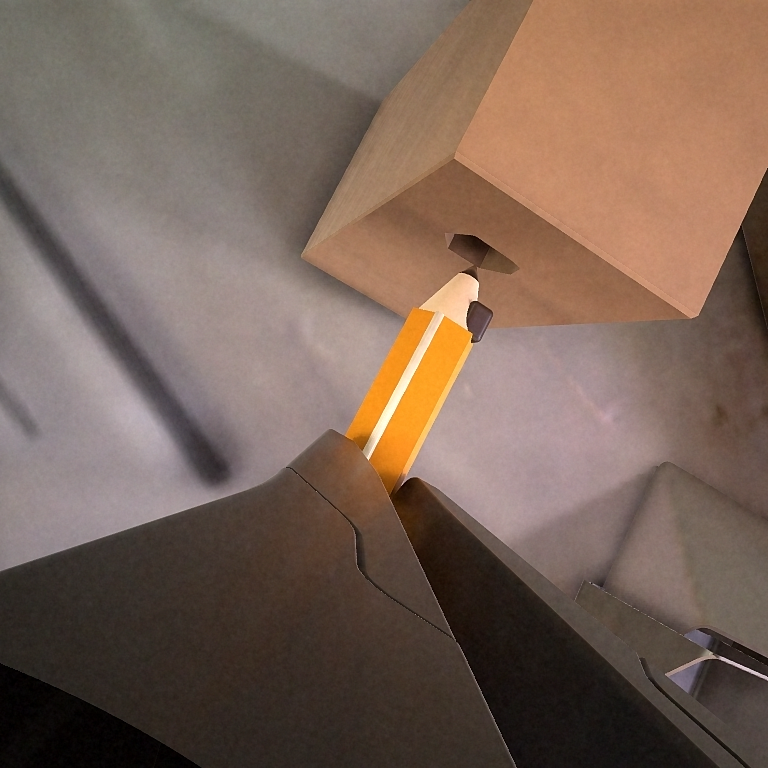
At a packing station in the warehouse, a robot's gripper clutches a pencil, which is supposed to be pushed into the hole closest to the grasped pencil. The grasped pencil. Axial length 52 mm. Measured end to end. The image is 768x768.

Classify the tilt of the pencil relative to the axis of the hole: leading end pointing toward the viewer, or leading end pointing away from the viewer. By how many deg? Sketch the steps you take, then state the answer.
If it were straight, the pencil would be seen about 73° from end-on
It's seen about 69° from end-on
Its back end leans 73 - 69 = 4° toward the viewer, so its leading end points away from the viewer
Answer: away, 4°
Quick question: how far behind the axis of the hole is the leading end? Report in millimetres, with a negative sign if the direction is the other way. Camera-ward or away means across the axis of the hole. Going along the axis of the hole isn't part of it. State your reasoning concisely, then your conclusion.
Leading end at (476, 263), hole at (479, 254)
Gap along the axis ≈ 1.4 mm
Pushed straight in, it lands at (480, 254)
Its miss has a component of 0.4 px away from the viewer
Scale that way ≈ 2.31 px/mm
Offset = 0.4 / 2.31 = 0.2 mm
Answer: 0.2
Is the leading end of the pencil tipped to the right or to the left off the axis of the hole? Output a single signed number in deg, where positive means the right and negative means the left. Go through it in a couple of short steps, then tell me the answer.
Leading end at (476, 263)
30 mm back along its center line: (374, 458)
If it were straight, that would be at (377, 460)
The difference has a component of 3.1 px to the left
At about 7.61 px/mm, that's 3.1 / 7.61 = 0.4 mm
Its back end leans asin(0.4 / 30) = 1° that way, so its leading end points to the right
Answer: 1
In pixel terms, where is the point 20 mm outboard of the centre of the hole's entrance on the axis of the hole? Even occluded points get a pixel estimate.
(414, 383)
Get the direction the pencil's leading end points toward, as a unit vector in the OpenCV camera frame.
[0.46, -0.87, 0.16]
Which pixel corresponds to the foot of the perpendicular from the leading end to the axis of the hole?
(475, 262)
